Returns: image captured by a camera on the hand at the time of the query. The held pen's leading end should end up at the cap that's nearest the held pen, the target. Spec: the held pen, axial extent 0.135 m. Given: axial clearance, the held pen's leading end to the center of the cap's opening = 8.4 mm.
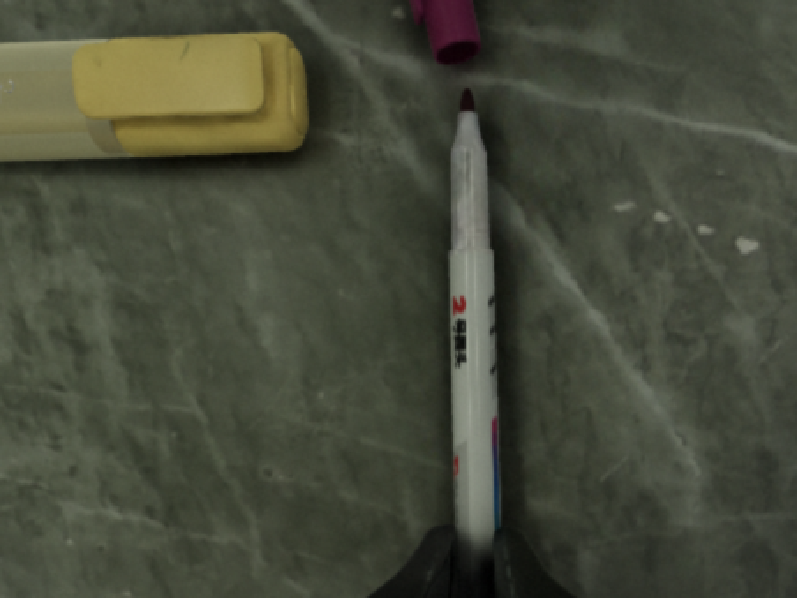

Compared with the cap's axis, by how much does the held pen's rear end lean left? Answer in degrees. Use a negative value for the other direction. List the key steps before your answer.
Leading end at (466, 88)
50 mm back along its center line: (472, 319)
If it were straight, that would be at (517, 313)
The difference has a component of 43.9 px left
At about 4.42 px/mm, that's 43.9 / 4.42 = 9.9 mm
Its rear end leans asin(9.9 / 50) = 11° that way, so its leading end points right
Answer: +11
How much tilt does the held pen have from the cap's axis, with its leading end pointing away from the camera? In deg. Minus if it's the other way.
+3
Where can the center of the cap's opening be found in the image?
(457, 52)
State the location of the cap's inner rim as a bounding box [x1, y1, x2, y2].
[437, 41, 478, 63]
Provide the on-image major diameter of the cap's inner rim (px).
42
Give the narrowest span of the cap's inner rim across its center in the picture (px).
19
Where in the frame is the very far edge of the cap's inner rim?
(459, 62)
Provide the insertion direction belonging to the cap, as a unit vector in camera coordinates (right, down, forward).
[-0.22, -0.97, -0.11]
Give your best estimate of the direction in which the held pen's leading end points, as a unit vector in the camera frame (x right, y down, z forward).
[-0.02, -1.00, -0.08]
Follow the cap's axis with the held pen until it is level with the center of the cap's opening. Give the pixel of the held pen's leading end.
(458, 48)
